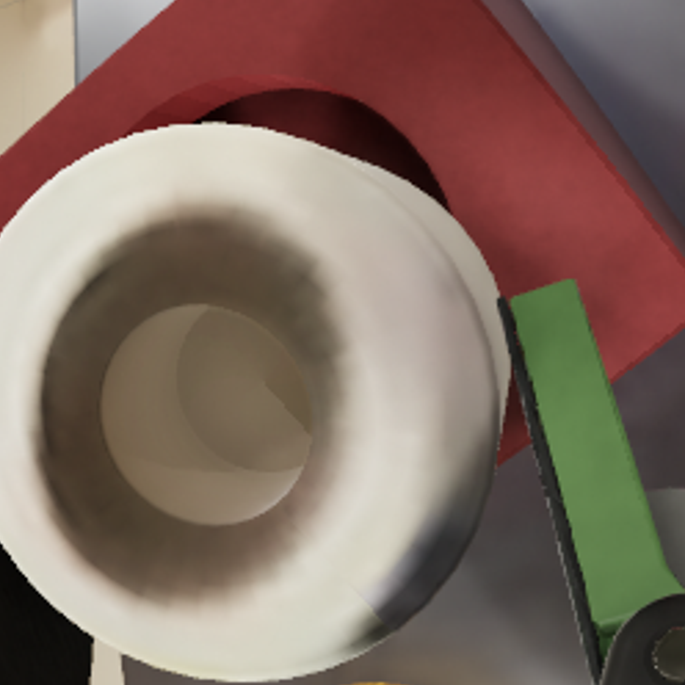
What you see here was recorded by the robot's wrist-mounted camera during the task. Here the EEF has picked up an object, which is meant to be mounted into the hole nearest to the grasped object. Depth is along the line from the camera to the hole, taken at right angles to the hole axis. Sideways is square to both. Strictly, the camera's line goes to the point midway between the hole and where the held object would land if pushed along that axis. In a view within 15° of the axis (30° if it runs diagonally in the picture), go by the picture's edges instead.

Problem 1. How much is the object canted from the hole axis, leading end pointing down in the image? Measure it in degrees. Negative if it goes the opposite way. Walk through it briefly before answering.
Leading end at (306, 357)
30 mm back along its center line: (248, 391)
If it were straight, that would be at (244, 397)
The difference has a component of 4.7 px up in the image
At about 8.78 px/mm, that's 4.7 / 8.78 = 0.5 mm
Its back end leans asin(0.5 / 30) = 1° that way, so its leading end points down in the image
Answer: 1

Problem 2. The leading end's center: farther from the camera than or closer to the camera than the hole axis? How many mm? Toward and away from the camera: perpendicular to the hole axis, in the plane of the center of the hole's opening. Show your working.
Leading end at (306, 357), hole at (256, 280)
Gap along the axis ≈ 4.0 mm
Pushed straight in, it lands at (313, 353)
Its miss has a component of 22.2 px closer to the camera
Scale that way ≈ 6.55 px/mm
Offset = 22.2 / 6.55 = 3.4 mm
Answer: Closer, 3.4 mm
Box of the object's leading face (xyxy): [119, 154, 510, 549]
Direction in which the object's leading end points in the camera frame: [0.18, 0.04, 0.98]
